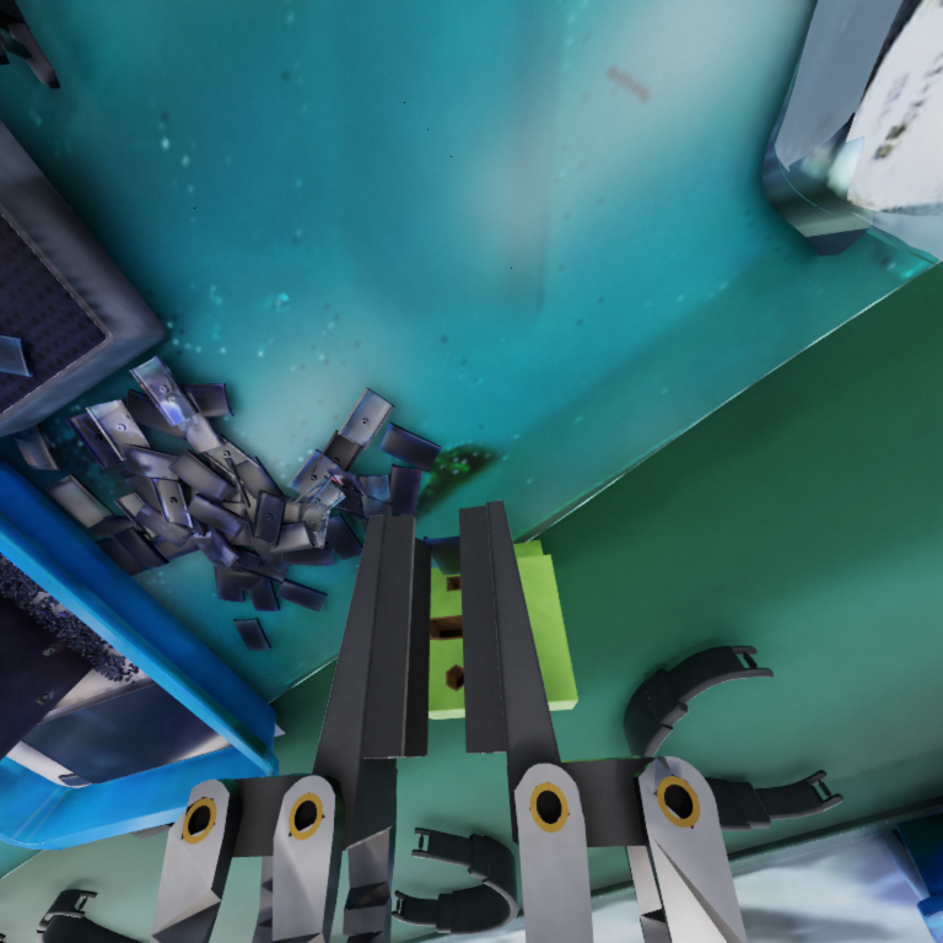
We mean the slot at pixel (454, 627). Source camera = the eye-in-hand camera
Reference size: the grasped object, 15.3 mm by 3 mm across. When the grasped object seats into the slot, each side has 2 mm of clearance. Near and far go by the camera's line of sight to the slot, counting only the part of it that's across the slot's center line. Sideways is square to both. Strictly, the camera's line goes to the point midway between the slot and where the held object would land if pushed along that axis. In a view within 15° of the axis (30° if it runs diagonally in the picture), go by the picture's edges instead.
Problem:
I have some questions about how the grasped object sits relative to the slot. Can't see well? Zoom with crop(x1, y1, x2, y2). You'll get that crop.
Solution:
crop(350, 490, 530, 670)
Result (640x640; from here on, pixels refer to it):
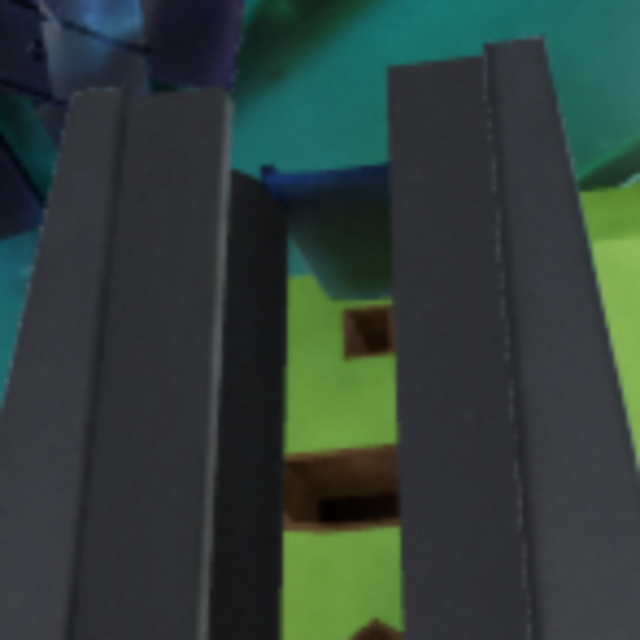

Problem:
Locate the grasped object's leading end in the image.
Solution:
[400, 288]

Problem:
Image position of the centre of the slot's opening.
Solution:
[372, 486]

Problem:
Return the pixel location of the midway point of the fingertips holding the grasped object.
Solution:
[334, 162]

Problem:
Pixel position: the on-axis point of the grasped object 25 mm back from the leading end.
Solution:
[352, 183]

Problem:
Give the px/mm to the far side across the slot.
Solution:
9.5

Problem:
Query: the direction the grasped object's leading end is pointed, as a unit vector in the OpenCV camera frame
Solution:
[0.15, 0.58, 0.80]

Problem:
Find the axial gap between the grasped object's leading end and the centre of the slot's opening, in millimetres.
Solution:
15 mm

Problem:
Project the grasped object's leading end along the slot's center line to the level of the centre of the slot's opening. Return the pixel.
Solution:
[423, 337]

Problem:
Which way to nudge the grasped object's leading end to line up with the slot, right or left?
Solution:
left

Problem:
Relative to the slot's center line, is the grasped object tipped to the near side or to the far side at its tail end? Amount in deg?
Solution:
0°

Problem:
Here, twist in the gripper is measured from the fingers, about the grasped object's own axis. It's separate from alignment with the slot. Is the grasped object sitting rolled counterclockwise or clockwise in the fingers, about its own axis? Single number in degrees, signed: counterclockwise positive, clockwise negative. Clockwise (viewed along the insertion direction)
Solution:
0

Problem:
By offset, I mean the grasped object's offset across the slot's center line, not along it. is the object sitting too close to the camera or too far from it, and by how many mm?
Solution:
too far from the camera, 11 mm

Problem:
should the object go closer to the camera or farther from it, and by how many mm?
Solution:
closer to the camera, 11 mm

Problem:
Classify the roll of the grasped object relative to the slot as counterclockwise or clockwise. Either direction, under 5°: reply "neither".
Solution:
neither

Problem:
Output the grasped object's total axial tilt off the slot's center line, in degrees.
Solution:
1°
